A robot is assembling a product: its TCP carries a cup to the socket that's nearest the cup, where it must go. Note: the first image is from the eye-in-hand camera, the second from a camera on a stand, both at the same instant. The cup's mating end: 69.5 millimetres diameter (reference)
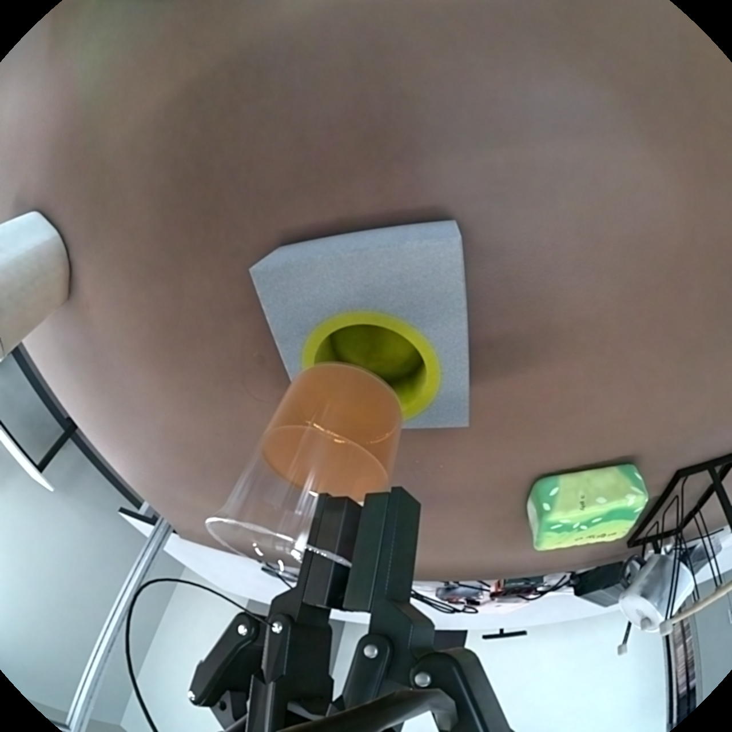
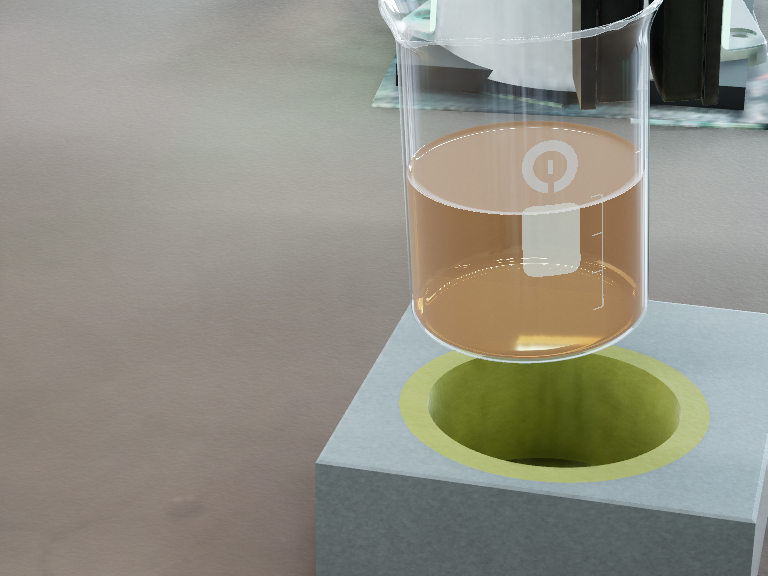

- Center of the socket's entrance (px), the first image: (369, 374)
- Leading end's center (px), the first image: (346, 404)
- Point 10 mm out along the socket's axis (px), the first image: (366, 384)
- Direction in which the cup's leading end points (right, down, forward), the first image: [0.22, -0.63, 0.74]
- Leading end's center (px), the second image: (529, 312)
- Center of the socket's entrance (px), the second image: (554, 404)
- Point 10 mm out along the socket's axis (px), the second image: (555, 374)
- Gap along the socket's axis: 29 mm
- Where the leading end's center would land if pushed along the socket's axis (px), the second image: (526, 399)
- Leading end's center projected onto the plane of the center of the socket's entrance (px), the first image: (356, 374)
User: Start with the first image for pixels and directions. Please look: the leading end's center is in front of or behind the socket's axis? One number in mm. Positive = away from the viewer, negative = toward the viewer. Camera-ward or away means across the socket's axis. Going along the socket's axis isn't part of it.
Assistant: 3
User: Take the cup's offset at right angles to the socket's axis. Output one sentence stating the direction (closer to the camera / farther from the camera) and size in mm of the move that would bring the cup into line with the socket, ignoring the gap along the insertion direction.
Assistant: Move it 3 mm closer to the camera.
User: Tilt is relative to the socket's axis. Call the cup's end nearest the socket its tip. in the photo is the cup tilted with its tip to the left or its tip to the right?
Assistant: right
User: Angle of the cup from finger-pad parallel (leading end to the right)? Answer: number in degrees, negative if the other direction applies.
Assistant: 1
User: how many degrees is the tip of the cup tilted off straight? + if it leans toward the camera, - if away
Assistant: +4°
